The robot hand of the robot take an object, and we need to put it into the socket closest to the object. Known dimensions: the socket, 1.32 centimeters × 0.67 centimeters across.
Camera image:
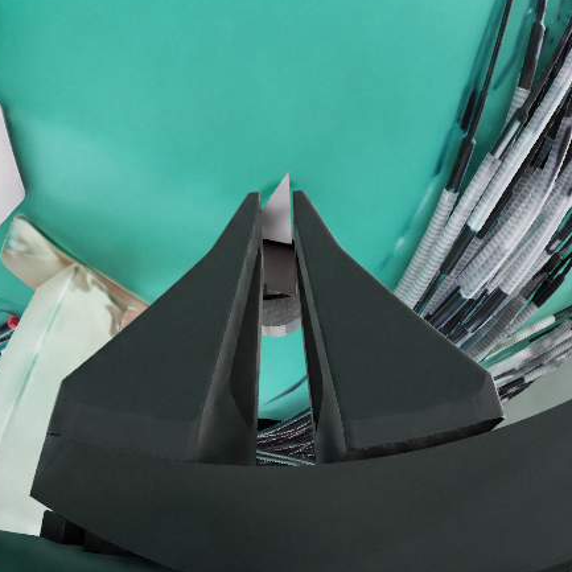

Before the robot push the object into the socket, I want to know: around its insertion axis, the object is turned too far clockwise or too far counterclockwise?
Too far clockwise
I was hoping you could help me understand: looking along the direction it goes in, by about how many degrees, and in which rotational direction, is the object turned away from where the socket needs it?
23° clockwise
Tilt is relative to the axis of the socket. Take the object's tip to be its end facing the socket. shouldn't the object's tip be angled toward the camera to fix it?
no
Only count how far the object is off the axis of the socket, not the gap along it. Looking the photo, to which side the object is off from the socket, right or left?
Right
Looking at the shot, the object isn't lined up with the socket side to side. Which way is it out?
Right
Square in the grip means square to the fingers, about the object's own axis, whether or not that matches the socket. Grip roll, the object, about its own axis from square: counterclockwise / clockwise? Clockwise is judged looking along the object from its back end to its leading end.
clockwise
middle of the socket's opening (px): [272, 290]
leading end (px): [283, 289]
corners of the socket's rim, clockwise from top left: [252, 284], [289, 279], [292, 296], [254, 301]
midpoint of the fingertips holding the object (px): [277, 207]
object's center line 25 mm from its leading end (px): [280, 254]
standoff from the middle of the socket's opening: 1 mm
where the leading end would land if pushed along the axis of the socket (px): [283, 290]
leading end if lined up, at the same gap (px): [272, 289]
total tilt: 5°
